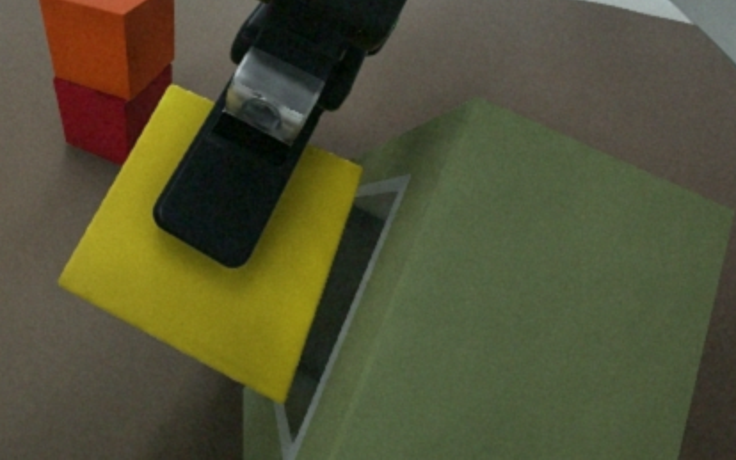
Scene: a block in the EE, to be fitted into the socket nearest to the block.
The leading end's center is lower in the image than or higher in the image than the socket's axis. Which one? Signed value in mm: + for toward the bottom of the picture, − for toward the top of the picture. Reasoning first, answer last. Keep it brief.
Leading end at (305, 275), socket at (324, 287)
Gap along the axis ≈ 5.3 mm
Pushed straight in, it lands at (324, 285)
Its miss has a component of 1.6 px toward the top of the picture
Scale that way ≈ 4.15 px/mm
Offset = 1.6 / 4.15 = 0.4 mm
=> -0.4

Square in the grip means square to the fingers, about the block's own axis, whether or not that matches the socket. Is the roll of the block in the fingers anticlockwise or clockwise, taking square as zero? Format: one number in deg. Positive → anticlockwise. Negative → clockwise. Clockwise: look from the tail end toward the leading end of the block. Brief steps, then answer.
Across its leading end, its midline runs from (268, 377) to (336, 188)
Square in the fingers, that would run from (268, 376) to (337, 188)
So it's rolled about 2° anticlockwise
=> 2

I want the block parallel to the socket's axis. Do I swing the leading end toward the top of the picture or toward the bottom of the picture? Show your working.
Leading end at (305, 275)
30 mm back along its center line: (198, 223)
If it were straight, that would be at (201, 219)
The difference has a component of 5.5 px toward the bottom of the picture
At about 3.93 px/mm, that's 5.5 / 3.93 = 1.4 mm
Its tail end leans asin(1.4 / 30) = 3° that way, so its leading end points toward the top of the picture
=> Down

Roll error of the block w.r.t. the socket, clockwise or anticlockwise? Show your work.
Across its leading end, its midline runs from (268, 377) to (336, 188)
Matched to the socket, that would run from (267, 373) to (339, 186)
So it's rolled about 9° anticlockwise
=> Anticlockwise

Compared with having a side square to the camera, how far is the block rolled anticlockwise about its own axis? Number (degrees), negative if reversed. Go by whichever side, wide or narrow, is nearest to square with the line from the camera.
5
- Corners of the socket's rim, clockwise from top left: (342, 199), (398, 190), (292, 446), (273, 354)
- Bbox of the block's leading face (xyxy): [258, 167, 366, 407]
